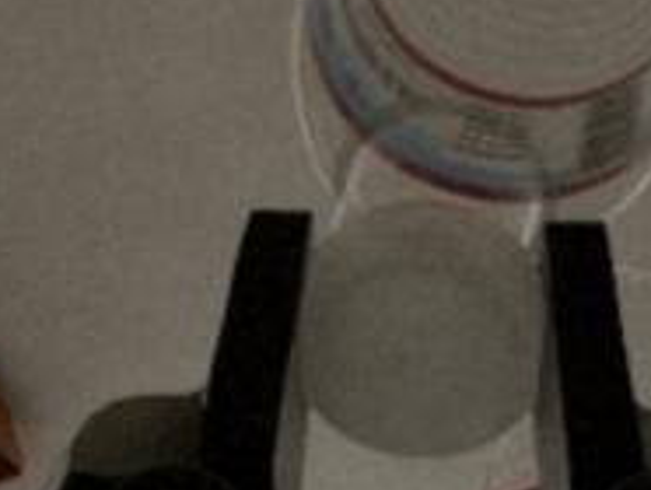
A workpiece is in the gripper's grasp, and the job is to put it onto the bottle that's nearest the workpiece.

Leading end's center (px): [422, 311]
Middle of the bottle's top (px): [427, 247]
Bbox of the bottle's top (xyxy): [332, 164, 525, 321]
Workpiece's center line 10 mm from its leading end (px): [421, 353]
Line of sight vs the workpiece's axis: 27°
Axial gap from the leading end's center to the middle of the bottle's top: 4.5 mm
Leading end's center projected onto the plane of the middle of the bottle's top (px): [429, 288]

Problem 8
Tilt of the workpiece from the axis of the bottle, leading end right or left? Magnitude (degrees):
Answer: Left, 7°

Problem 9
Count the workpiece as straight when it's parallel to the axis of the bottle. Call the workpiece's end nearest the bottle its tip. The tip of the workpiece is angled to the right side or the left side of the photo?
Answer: It is angled to the left side.

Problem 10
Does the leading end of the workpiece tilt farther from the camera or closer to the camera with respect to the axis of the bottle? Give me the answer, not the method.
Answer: Farther

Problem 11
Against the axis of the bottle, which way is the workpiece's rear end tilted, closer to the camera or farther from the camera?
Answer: Closer

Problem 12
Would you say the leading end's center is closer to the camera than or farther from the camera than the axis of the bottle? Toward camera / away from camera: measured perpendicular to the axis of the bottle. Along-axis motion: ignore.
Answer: Farther

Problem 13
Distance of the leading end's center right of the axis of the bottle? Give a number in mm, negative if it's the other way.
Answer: +1.7

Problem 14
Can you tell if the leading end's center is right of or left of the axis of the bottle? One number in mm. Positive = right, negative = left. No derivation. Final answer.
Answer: +1.7
